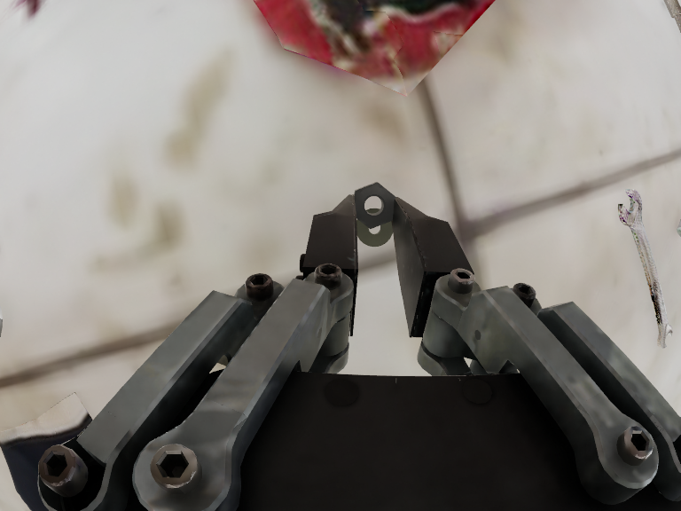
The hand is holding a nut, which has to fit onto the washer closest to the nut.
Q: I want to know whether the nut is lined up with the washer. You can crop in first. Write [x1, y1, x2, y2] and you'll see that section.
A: [270, 140, 400, 270]
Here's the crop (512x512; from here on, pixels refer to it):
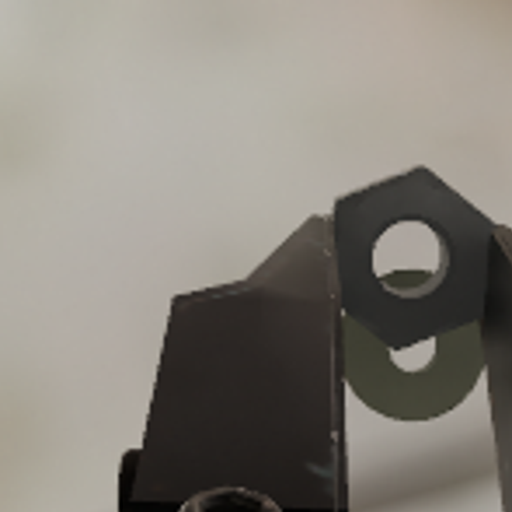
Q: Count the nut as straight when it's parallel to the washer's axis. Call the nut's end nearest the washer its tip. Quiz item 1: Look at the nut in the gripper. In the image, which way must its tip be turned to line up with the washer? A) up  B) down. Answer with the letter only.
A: B
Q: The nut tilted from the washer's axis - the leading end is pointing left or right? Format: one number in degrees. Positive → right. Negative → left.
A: 8
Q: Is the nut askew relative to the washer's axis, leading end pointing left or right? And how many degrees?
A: right, 8 deg
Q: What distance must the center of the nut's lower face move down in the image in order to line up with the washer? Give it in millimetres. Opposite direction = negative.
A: 9.5
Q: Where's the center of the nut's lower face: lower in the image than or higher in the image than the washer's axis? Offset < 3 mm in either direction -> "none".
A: higher
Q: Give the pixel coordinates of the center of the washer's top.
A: (414, 345)
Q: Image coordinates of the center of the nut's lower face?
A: (403, 253)
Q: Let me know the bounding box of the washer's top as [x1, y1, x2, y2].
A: [339, 269, 487, 421]
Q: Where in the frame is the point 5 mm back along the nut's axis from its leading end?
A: (408, 257)
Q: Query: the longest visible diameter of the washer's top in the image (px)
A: 154 px
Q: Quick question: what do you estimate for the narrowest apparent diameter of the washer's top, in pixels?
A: 147 px
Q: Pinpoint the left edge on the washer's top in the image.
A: (339, 346)
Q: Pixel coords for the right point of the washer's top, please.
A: (488, 345)
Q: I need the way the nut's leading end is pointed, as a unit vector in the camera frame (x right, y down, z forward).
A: [0.01, -0.22, 0.97]
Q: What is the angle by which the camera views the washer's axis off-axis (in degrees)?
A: 13 deg
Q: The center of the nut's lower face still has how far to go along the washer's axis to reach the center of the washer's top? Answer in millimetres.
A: Hard to tell when looking along the axis: roughly 0 to 15 mm. A look from the side would help.
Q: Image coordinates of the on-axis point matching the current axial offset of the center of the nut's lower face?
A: (436, 351)
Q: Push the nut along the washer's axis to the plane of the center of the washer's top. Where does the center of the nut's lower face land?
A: (384, 254)
